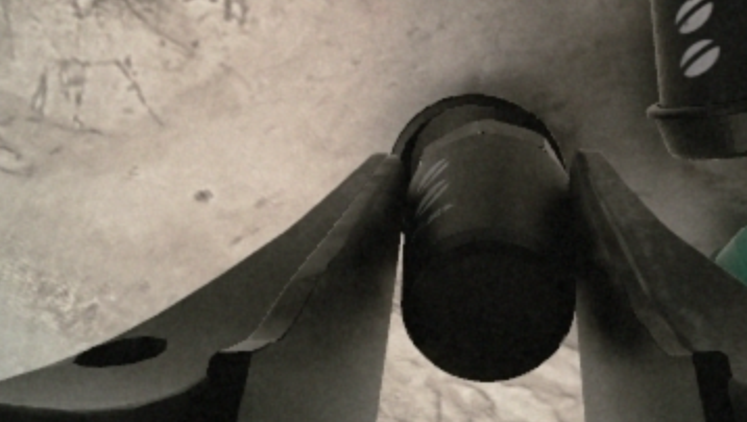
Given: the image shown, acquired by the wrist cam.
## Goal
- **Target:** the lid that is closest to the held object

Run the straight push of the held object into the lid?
No. Swing the held object's tail end 6 degrees left and 3 degrees to the near side, pivoting on its leading end. Shift the held object 3 mm left and 3 mm to the far side. Then guide it straight in.
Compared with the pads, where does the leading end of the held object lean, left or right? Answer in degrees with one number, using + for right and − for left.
-1
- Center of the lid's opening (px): [476, 182]
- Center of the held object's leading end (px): [490, 193]
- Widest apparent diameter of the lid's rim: 160 px
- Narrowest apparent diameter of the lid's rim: 150 px
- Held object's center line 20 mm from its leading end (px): [489, 244]
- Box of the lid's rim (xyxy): [396, 105, 556, 257]
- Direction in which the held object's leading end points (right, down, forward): [-0.05, -0.30, 0.95]
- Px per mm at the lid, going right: 5.0
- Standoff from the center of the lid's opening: 10 mm
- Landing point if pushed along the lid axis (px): [495, 175]
